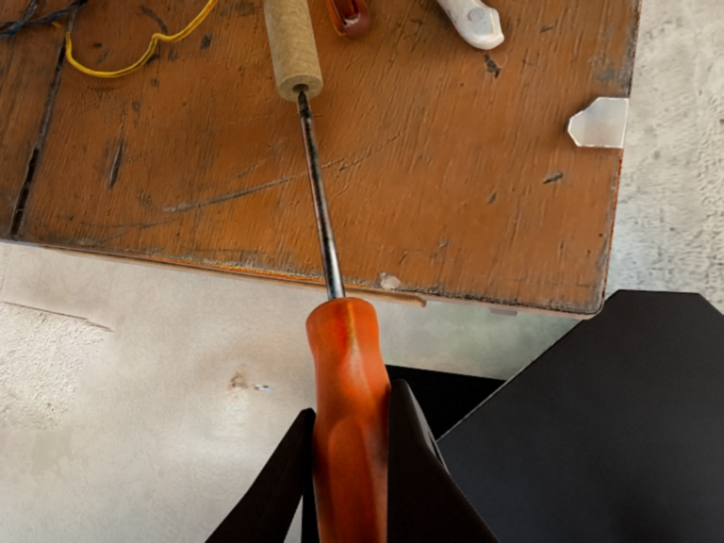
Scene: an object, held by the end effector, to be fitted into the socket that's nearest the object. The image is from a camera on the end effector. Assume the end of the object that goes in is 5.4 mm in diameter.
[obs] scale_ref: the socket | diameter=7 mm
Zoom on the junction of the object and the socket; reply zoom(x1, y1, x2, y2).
zoom(240, 50, 340, 150)
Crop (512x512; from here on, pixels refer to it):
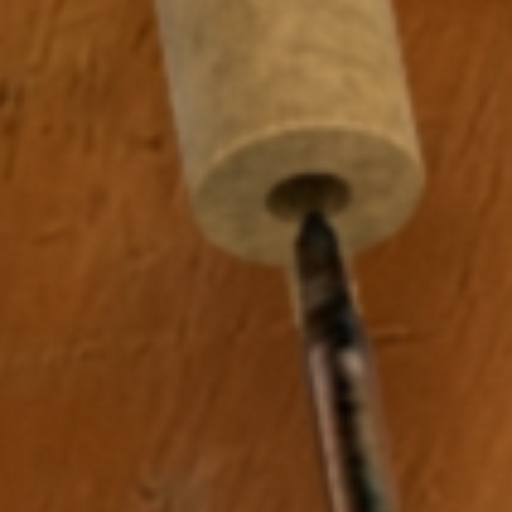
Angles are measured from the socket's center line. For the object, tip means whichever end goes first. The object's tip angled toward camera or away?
away
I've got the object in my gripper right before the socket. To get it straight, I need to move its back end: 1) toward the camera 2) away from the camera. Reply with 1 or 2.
2
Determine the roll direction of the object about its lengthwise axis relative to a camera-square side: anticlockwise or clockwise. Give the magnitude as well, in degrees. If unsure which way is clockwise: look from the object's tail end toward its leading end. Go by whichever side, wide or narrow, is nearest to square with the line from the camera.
Unclear from this view: somewhere between 6 degrees clockwise and 23 degrees anticlockwise. A closer look or another angle would help.
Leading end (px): (313, 215)
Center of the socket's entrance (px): (308, 198)
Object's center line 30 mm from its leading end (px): (357, 465)
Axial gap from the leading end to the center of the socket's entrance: 1.4 mm
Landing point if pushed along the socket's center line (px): (310, 199)
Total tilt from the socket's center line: 21 degrees
